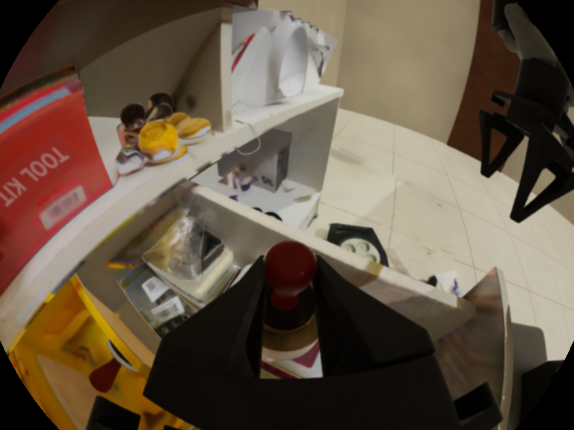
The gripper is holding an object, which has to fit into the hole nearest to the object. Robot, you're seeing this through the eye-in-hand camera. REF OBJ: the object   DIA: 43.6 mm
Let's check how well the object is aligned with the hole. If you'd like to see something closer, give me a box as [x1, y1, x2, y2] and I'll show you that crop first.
[220, 230, 370, 380]
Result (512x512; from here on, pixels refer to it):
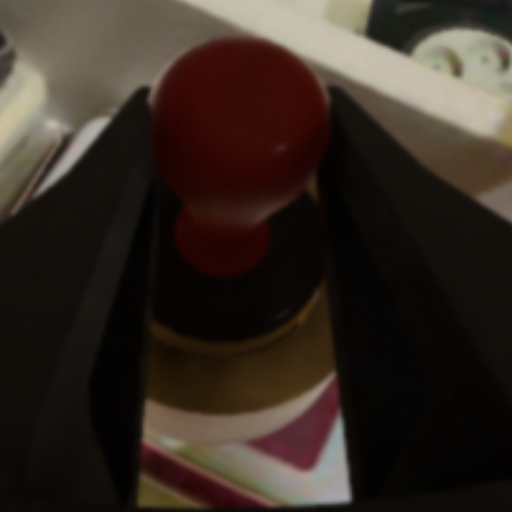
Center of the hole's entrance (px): (219, 260)
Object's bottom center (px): (218, 261)
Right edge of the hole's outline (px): (322, 272)
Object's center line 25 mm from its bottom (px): (224, 216)
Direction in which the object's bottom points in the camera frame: [-0.06, 0.70, 0.72]
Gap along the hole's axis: 5 mm
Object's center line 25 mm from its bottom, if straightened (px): (225, 209)
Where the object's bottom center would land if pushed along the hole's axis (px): (216, 270)

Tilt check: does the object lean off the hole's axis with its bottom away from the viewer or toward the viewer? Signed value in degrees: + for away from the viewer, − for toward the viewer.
3.8

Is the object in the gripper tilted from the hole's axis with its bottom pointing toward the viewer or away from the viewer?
Away

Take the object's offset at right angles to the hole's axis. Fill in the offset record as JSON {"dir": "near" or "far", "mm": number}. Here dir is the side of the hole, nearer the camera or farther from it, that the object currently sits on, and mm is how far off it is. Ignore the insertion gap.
{"dir": "near", "mm": 3}
